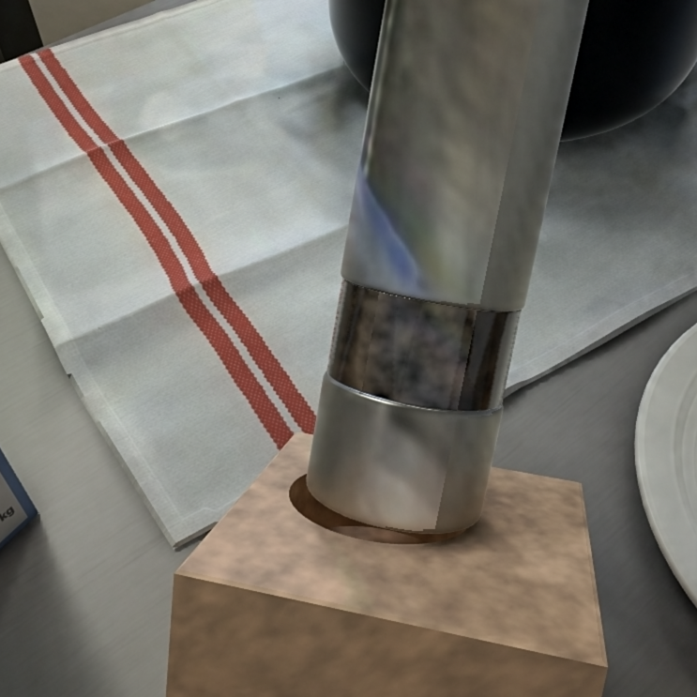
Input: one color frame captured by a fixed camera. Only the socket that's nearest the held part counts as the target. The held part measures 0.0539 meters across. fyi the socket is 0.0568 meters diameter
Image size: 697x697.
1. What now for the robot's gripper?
Swing the held part's back end 3 degrees left and 4 degrees towards the camera, pivoting on its leading end. Shift the held part 3 mm left and 2 mm away from the camera. Then push it straight in.
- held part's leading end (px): [392, 498]
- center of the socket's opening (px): [380, 500]
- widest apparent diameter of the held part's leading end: 177 px
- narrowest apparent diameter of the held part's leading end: 60 px
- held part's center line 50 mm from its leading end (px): [422, 339]
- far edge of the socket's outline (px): [385, 467]
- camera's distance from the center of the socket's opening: 26.9 cm
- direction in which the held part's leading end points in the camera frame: [-0.16, 0.97, 0.19]
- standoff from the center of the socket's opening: 2 mm
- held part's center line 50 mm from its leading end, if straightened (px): [413, 339]
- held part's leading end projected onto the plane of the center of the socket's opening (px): [391, 504]
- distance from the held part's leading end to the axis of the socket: 4 mm
